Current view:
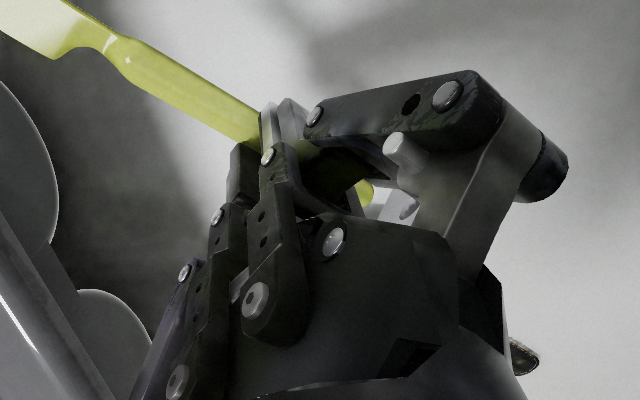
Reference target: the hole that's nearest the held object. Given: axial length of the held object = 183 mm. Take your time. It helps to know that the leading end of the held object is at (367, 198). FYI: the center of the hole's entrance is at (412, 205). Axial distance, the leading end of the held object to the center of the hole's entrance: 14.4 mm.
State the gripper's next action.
Swing the held object's rear end 4° farther from the camera, pivoting on its leading end. Shift the held object 6.5 mm up in the image and 8.3 mm closer to the camera. Then slide it straight in.

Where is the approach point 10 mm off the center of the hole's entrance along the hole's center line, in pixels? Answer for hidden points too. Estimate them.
(393, 194)

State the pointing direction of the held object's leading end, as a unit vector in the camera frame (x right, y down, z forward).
[0.77, 0.43, 0.48]

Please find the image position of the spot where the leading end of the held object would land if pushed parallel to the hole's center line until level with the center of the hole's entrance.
(394, 213)

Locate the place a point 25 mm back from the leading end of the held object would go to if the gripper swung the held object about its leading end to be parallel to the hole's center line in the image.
(318, 171)

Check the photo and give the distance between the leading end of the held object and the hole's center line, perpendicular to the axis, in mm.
10.6
